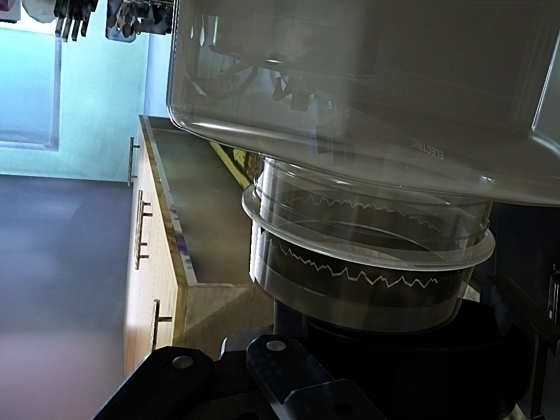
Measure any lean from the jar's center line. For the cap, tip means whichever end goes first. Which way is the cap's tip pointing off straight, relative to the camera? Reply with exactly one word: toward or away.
away
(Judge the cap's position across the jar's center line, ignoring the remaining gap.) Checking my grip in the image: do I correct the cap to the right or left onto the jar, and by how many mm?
Left, 13.8 mm
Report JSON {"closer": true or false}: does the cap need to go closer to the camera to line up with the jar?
{"closer": true}
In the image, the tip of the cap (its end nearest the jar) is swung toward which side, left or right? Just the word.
left
